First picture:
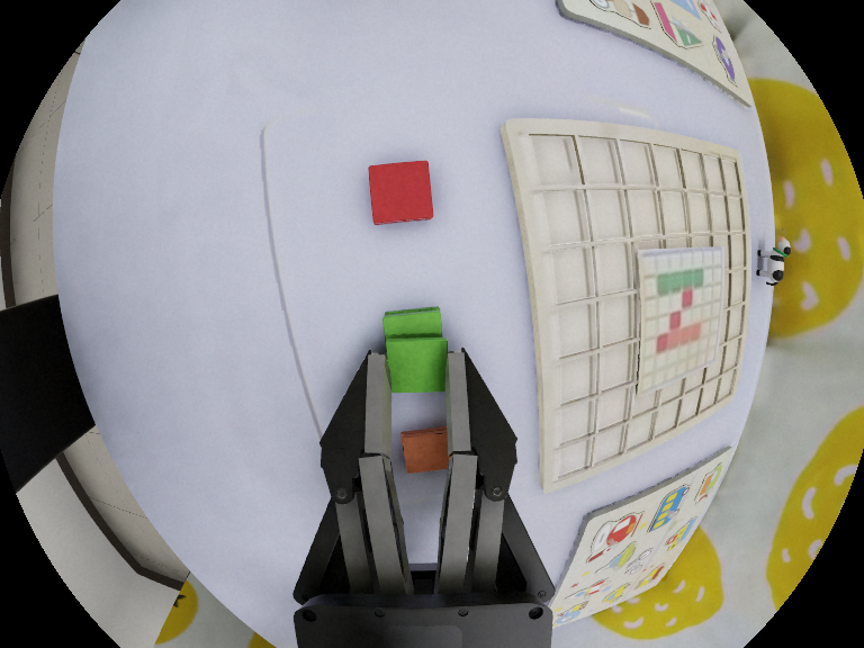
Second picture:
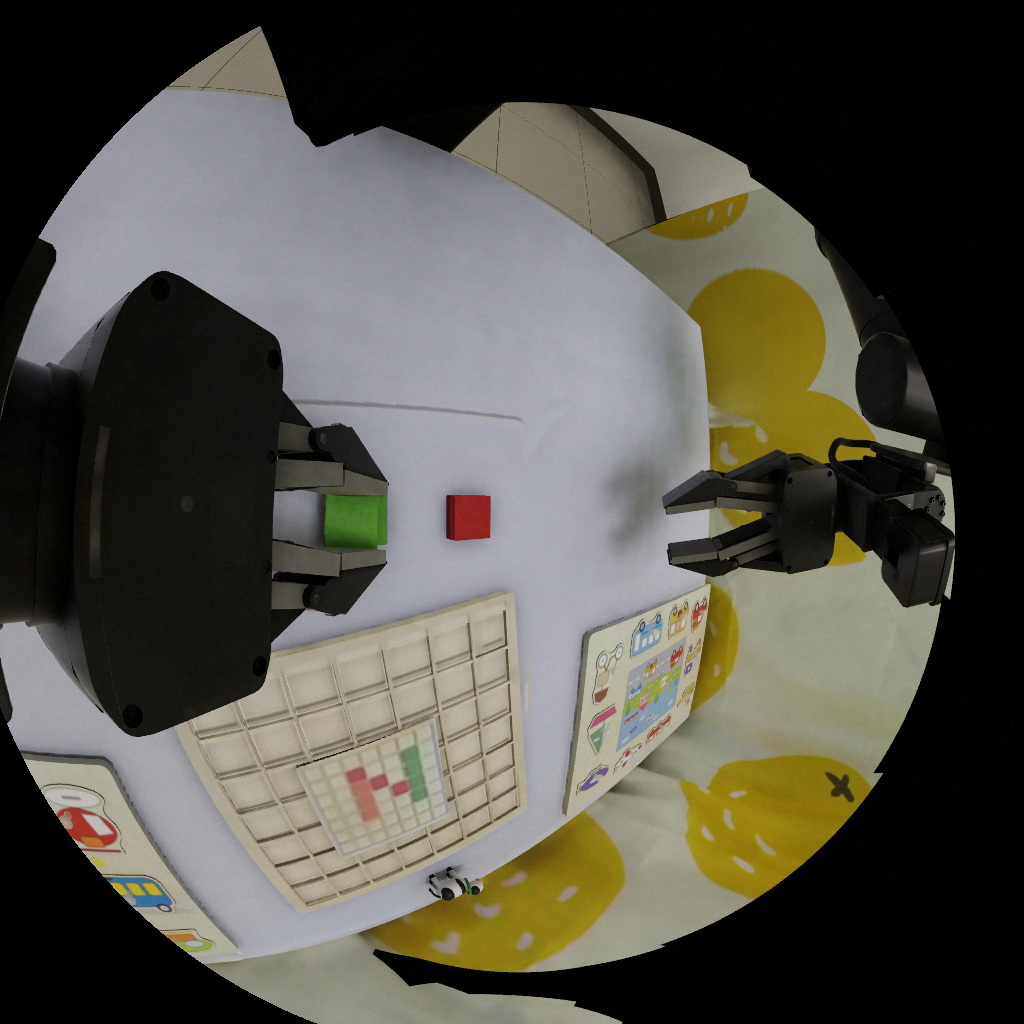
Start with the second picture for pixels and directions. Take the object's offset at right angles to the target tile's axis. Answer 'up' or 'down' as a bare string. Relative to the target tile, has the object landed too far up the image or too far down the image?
down
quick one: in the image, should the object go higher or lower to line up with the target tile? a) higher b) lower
a
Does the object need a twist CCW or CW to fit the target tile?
It needs a 4° twist CCW.
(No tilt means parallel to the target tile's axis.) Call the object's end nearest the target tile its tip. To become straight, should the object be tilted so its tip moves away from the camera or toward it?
It should be tilted so its tip moves toward the camera.
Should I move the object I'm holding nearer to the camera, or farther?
I should move it farther.
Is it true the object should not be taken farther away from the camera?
No
